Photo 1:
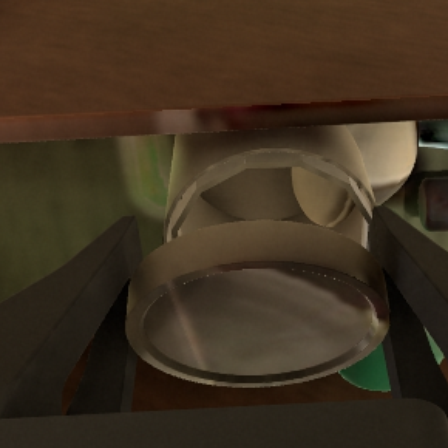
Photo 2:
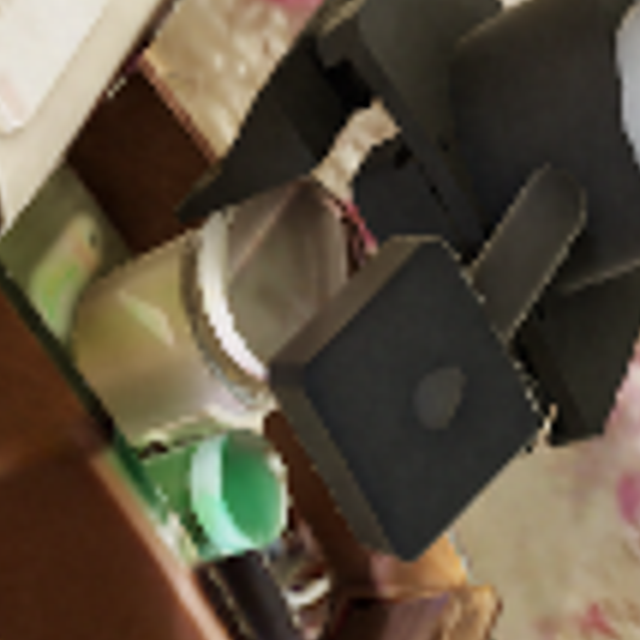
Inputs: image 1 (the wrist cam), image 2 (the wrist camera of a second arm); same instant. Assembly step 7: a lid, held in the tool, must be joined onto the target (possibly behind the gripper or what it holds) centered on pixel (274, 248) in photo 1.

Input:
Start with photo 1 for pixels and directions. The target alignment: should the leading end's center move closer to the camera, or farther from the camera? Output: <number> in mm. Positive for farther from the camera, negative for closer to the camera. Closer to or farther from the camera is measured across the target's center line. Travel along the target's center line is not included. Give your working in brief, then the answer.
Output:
Photo 1: leading end at (258, 294), target at (274, 248)
Photo 2: leading end at (280, 280), target at (247, 313)
Let g be the gap along the axis, d the offset away from photo 1's camera, and s the offset to the right in photo 1
s ≈ -4.1 mm
In photo 1 it looks 9.3 mm out along the axis: 0.6 g + 0.8 d + 0.02 s = 9.3
In photo 2 it looks 11.9 mm out along the axis: 0.79 g - 0.57 d + 0.22 s = 11.9
Solving: g = 16.0 mm, d = -0.3 mm
=> +0.3
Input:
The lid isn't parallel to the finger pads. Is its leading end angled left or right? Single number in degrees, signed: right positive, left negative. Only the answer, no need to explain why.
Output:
0
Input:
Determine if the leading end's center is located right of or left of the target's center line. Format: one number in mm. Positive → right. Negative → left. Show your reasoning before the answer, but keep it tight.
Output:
Leading end at (258, 294), target at (274, 248)
Gap along the axis ≈ 16.0 mm
Pushed straight on, it lands at (255, 249)
Its miss has a component of 18.3 px left
Scale that way ≈ 4.41 px/mm
Offset = 18.3 / 4.41 = 4.1 mm
=> -4.1
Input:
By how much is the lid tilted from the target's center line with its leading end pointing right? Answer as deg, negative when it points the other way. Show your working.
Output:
Leading end at (258, 294)
10 mm back along its center line: (259, 337)
If it were straight, that would be at (260, 327)
The difference has a component of 1.0 px left
At about 5.04 px/mm, that's 1.0 / 5.04 = 0.2 mm
Its back end leans asin(0.2 / 10) = 1° that way, so its leading end points right
=> +1
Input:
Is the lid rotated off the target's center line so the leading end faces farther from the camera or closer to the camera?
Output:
Closer
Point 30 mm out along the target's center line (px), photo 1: (282, 341)
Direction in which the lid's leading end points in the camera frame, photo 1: [-0.06, -0.80, 0.60]
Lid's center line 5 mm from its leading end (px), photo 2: (290, 278)
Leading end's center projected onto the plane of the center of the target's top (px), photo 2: (239, 299)
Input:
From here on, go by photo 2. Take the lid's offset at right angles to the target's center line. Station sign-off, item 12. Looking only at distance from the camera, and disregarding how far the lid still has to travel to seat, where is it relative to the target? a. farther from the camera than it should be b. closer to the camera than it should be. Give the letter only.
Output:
b
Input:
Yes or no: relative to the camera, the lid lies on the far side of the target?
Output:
No
